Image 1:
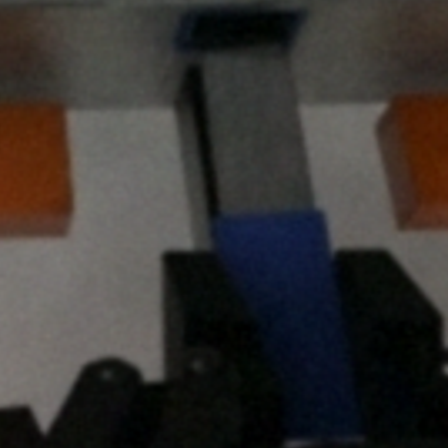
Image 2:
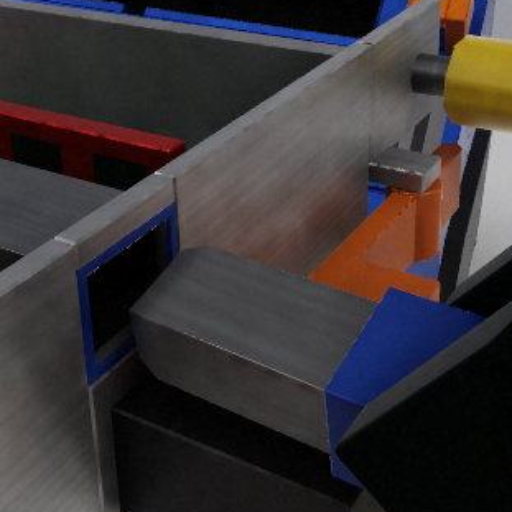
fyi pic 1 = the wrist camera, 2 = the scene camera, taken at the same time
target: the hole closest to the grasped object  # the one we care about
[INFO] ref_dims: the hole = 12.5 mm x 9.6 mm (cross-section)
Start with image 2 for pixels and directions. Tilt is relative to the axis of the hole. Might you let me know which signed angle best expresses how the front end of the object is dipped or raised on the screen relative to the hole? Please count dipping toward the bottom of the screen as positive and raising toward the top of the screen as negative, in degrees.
-2°

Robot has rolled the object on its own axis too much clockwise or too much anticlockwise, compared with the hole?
anticlockwise

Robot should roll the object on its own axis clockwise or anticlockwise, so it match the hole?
clockwise

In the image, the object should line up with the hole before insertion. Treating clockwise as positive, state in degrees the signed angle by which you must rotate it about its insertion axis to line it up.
+13°

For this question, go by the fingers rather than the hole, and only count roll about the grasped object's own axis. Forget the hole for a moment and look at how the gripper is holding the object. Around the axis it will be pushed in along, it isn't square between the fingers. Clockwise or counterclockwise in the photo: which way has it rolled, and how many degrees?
counterclockwise, 14 degrees
